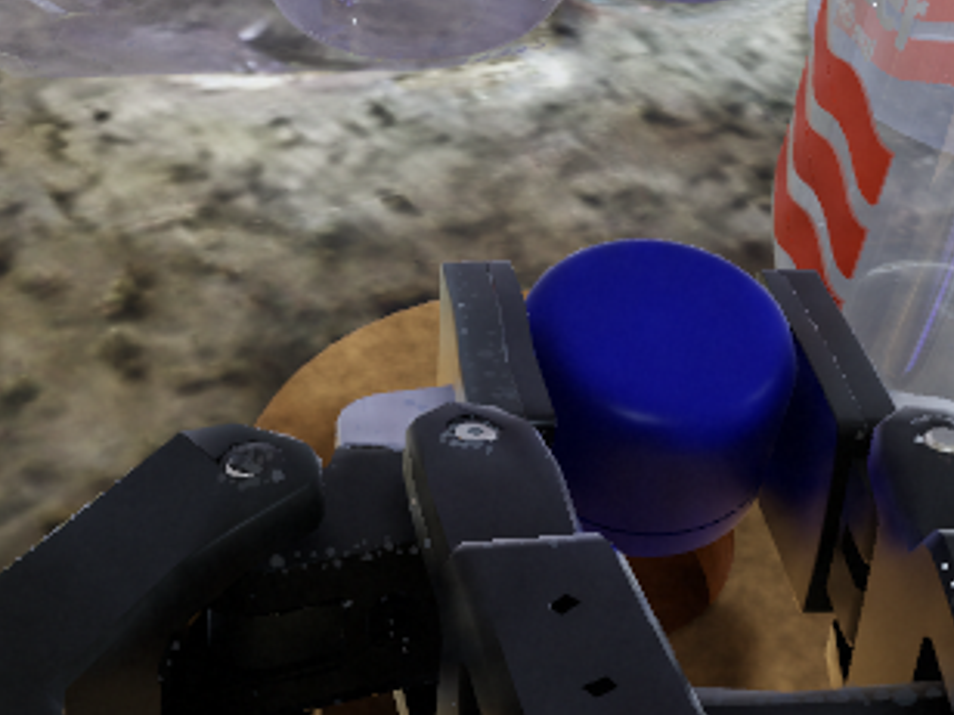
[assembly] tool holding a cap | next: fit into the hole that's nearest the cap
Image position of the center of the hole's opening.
(586, 521)
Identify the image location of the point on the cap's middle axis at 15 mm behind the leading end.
(654, 358)
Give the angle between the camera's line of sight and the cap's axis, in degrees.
41
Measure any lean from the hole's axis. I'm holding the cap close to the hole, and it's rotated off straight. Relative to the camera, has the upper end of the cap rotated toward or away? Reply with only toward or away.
toward
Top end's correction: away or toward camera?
away
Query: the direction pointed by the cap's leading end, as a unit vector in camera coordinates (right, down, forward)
[-0.06, 0.76, 0.65]
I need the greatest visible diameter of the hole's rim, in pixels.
304
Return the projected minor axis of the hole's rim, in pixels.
228
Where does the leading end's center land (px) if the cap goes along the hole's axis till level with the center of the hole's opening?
(618, 500)
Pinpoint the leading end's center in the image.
(631, 452)
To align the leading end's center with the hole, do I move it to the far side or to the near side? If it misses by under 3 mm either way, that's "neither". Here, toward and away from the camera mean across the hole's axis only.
Near side
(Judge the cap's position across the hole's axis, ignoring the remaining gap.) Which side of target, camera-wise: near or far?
Far.
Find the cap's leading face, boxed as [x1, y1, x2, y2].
[499, 356, 761, 558]
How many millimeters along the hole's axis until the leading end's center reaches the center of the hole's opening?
8.2 mm
